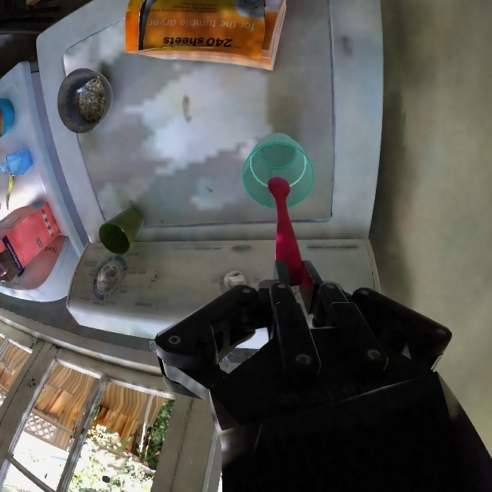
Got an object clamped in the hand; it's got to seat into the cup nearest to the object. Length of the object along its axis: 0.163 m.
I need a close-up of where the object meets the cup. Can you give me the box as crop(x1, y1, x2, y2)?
crop(220, 110, 330, 220)
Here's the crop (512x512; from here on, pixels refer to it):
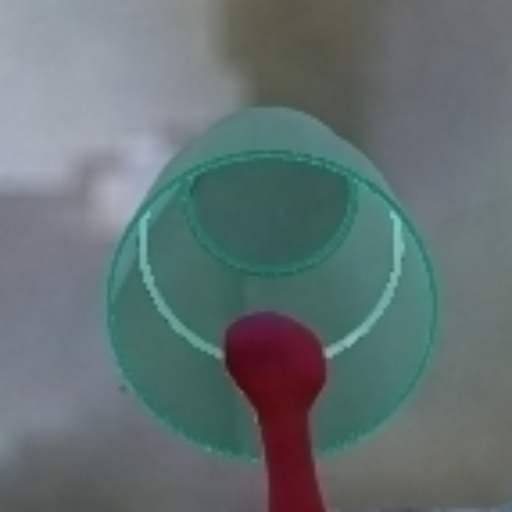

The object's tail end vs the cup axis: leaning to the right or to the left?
right

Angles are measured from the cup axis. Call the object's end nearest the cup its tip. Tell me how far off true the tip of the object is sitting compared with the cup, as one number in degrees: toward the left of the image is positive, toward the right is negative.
4°

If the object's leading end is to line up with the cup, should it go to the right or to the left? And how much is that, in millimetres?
0 mm

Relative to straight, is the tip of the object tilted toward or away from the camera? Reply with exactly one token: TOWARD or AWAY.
TOWARD

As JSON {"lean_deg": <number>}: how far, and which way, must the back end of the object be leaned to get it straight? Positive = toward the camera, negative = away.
{"lean_deg": 7}

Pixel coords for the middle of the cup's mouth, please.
[271, 313]

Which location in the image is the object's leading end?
[271, 314]

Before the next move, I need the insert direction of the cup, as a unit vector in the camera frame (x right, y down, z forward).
[0.12, -0.57, 0.81]

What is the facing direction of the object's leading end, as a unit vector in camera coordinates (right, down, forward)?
[0.05, -0.67, 0.74]

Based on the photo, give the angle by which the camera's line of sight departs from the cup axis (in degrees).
19°

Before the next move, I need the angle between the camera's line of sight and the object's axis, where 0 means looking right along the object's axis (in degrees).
26°

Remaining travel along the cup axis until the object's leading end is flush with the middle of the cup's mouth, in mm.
Hard to tell at this size: probably 0 to 14 mm. A closer look would settle it.

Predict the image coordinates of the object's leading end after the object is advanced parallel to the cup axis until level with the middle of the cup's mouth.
[271, 313]
